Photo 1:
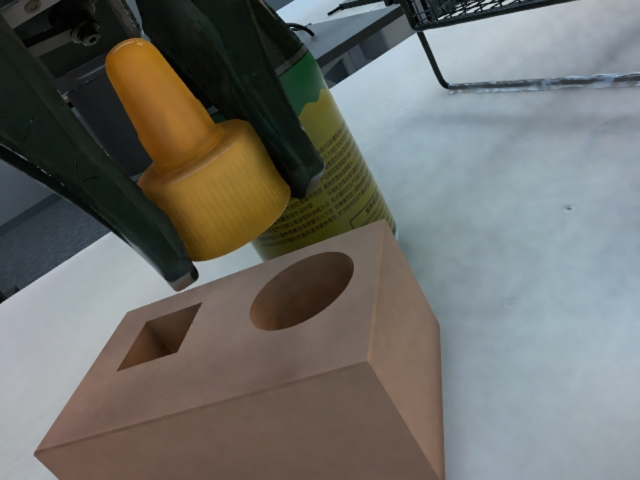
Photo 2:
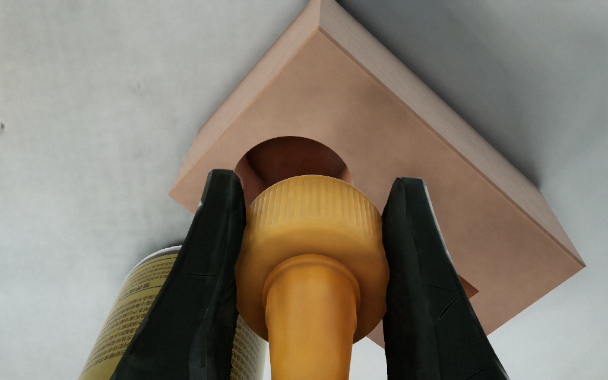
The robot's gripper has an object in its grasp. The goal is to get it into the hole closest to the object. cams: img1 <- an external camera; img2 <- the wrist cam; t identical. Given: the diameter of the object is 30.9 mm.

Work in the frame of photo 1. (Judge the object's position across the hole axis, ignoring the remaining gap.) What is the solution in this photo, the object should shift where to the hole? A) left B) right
B

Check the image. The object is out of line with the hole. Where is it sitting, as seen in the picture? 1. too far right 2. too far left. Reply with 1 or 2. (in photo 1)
2

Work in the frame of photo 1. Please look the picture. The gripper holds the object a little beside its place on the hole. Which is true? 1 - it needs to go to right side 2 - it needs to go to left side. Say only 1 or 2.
1

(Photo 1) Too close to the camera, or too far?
Too close.

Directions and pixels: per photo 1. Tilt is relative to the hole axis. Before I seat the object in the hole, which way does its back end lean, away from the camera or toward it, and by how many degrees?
Toward the camera, by 4 degrees.

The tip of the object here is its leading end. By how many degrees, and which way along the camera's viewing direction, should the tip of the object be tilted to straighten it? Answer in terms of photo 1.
4° toward the camera
